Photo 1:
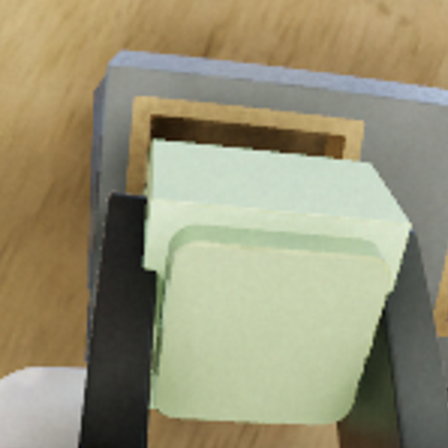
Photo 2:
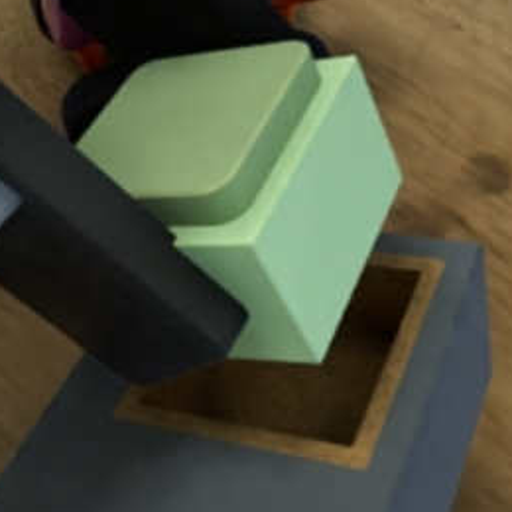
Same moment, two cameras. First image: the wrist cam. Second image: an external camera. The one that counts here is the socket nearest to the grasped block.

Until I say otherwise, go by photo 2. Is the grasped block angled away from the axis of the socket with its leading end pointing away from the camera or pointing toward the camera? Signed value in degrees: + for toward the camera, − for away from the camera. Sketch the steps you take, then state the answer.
If it were straight, the grasped block would be seen about 49° from end-on
It's seen about 53° from end-on
Its rear end leans 53 - 49 = 4° away from the camera, so its leading end points toward the camera
So: 4
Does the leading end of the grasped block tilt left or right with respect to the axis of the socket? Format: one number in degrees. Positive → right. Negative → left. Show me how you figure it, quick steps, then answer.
Leading end at [259, 263]
20 mm back along its center line: [190, 143]
If it were straight, that would be at [218, 138]
The difference has a component of 28.8 px left
At about 8.64 px/mm, that's 28.8 / 8.64 = 3.3 mm
Its rear end leans asin(3.3 / 20) = 9° that way, so its leading end points right
So: 9
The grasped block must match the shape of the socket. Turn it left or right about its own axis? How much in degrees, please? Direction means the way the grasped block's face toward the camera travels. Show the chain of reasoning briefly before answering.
Across its leading end, its midline runs from [166, 262] to [366, 263]
Matched to the socket, that would run from [165, 263] to [366, 262]
So it's rolled about 1° left
So: right, 1 deg
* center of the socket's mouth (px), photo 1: [237, 219]
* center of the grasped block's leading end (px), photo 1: [246, 248]
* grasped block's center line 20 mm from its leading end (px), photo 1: [264, 326]
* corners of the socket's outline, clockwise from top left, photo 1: [150, 114], [346, 135], [316, 314], [133, 298]
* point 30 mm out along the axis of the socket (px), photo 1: [254, 287]
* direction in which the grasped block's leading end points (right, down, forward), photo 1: [-0.06, -0.43, 0.90]
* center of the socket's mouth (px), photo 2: [284, 335]
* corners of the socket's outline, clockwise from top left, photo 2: [232, 247], [422, 271], [351, 447], [137, 404]
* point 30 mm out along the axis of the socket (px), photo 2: [230, 169]
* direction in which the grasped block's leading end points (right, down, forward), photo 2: [0.35, 0.65, 0.67]
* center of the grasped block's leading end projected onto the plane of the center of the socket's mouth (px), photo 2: [283, 336]
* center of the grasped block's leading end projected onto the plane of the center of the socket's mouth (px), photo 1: [239, 219]
